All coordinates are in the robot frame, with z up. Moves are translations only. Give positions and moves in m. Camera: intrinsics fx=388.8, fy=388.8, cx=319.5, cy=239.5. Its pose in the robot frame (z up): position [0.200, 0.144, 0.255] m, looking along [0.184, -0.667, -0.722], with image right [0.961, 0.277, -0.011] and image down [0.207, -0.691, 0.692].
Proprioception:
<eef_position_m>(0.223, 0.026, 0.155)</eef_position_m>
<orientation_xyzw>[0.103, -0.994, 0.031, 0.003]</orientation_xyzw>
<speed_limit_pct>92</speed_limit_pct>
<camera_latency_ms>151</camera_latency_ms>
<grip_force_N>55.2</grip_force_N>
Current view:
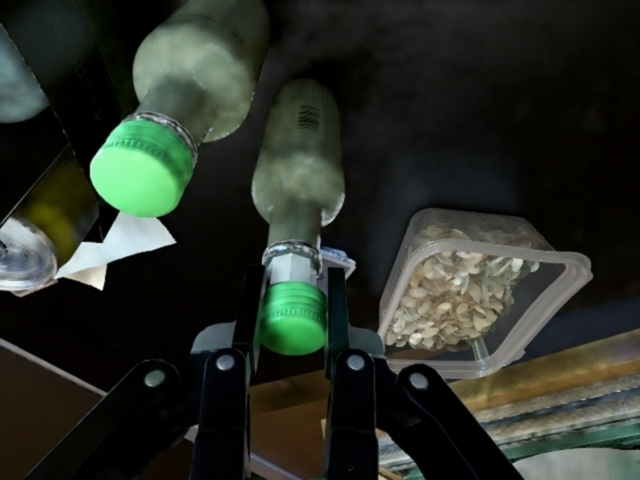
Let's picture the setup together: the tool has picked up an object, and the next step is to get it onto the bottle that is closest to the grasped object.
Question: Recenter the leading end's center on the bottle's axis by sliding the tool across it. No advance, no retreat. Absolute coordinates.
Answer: (0.221, 0.026, 0.155)
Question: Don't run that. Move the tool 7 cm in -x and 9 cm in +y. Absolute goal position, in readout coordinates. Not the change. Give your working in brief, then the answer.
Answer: Now at (0.223, 0.026, 0.155)
Move by (-0.070, 0.090, 0.000)
x: 0.223 - 0.070 = 0.153
y: 0.026 + 0.090 = 0.116
z: 0.155 + 0.000 = 0.155
So: (0.153, 0.116, 0.155)
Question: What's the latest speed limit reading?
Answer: 92%
